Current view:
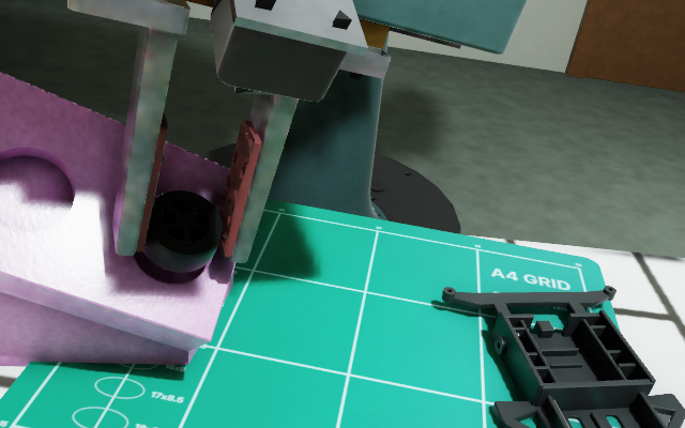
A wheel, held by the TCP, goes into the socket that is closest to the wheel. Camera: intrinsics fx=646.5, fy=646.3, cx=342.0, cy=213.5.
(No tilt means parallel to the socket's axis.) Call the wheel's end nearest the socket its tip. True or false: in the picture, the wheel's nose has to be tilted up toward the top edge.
True
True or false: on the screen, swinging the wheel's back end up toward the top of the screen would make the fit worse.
True
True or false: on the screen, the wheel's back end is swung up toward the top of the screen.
True
